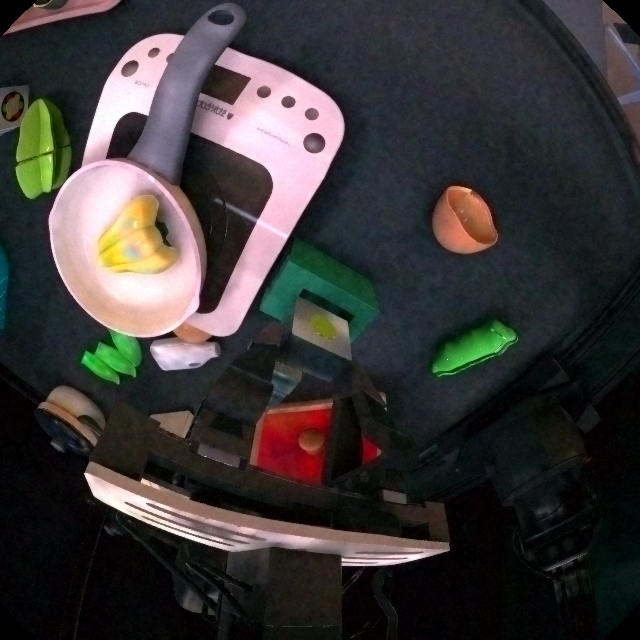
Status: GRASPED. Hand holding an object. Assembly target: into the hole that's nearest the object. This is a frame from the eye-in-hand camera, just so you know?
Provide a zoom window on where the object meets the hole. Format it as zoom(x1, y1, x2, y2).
zoom(240, 220, 400, 380)
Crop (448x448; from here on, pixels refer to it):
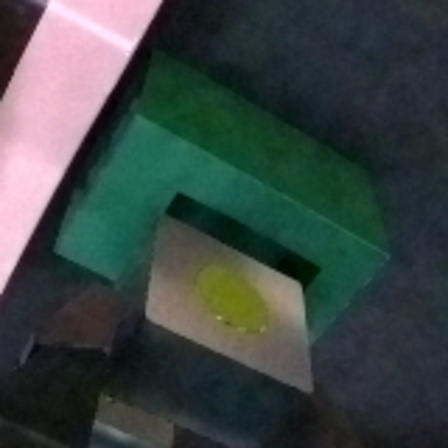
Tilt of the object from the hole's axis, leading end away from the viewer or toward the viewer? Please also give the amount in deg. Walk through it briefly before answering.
If it were straight, the object would be seen about 36° from end-on
It's seen about 36° from end-on
Its tail end leans 36 - 36 = 0°
Final answer: 0°
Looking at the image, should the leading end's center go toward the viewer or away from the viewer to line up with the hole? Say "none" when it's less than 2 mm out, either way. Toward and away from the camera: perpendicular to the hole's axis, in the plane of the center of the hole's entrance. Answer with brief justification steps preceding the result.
Leading end at (208, 281), hole at (226, 265)
Gap along the axis ≈ 2.7 mm
Pushed straight in, it lands at (209, 274)
Its miss has a component of 8.9 px away from the viewer
Scale that way ≈ 3.49 px/mm
Offset = 8.9 / 3.49 = 2.6 mm
Final answer: toward
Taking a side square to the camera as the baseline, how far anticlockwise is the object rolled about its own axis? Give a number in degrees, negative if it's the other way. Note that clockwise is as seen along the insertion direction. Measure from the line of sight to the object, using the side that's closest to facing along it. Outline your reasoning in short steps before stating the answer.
Across its leading end, its midline runs from (137, 245) to (276, 314)
Square to the camera, that would run from (127, 277) to (289, 284)
So it's rolled about 29° clockwise
Final answer: -29
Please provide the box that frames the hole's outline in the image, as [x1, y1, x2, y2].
[128, 190, 323, 333]
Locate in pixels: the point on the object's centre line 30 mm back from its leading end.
(204, 368)
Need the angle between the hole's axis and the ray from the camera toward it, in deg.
35°
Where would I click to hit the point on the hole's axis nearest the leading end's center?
(226, 272)
